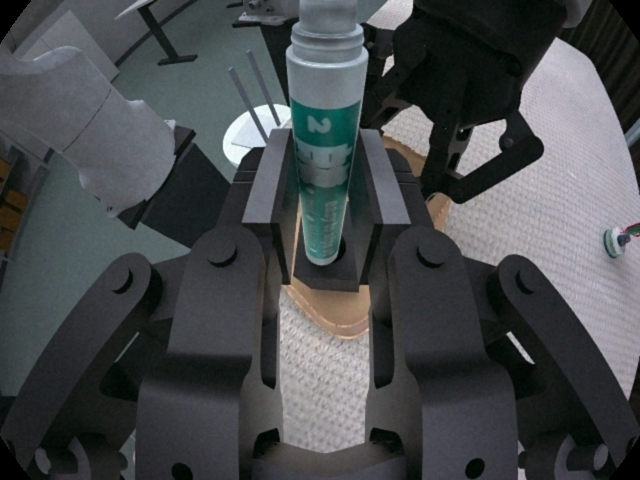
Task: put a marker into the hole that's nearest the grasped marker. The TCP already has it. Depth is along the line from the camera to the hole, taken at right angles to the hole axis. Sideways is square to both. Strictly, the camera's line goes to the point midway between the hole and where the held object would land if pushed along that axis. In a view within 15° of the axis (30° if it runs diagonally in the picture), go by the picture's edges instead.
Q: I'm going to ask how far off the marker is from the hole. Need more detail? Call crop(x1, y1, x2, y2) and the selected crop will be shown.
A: crop(270, 170, 400, 300)
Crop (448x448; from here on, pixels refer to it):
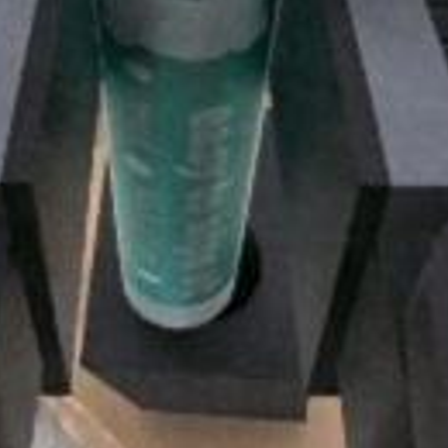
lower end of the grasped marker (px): x=178, y=276
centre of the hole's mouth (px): x=204, y=265
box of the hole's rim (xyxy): [147, 210, 263, 322]
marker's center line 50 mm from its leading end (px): x=184, y=89
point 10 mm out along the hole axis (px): x=196, y=246
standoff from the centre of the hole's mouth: 4.9 mm
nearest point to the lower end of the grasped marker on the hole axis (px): x=200, y=256
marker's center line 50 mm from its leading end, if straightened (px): x=105, y=135
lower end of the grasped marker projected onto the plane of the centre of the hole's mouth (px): x=183, y=285
